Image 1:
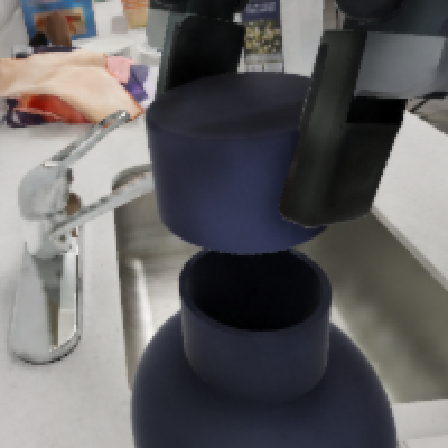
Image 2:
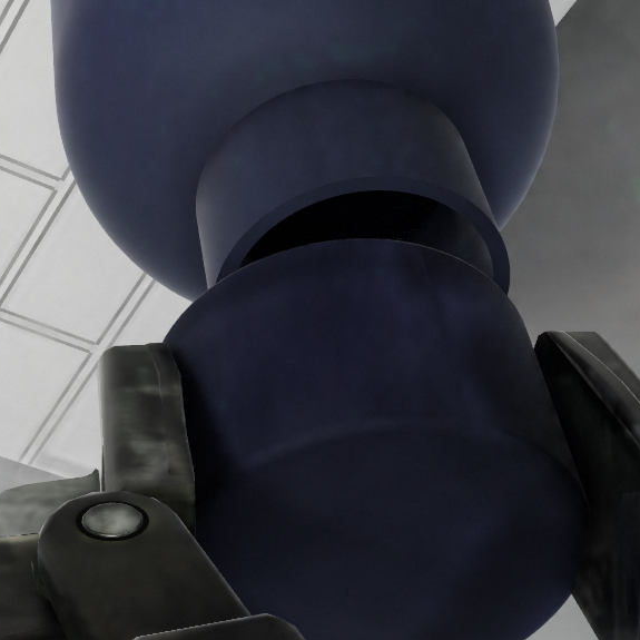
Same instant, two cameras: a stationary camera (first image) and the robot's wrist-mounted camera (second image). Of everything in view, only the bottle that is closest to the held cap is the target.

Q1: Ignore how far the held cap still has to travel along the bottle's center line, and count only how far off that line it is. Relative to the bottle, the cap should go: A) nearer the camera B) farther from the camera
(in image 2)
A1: B

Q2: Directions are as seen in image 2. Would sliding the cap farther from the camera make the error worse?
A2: No

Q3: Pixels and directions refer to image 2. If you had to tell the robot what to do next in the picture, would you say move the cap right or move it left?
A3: I'd say move it right.

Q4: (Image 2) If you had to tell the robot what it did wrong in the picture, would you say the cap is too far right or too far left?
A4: I'd say it's too far left.
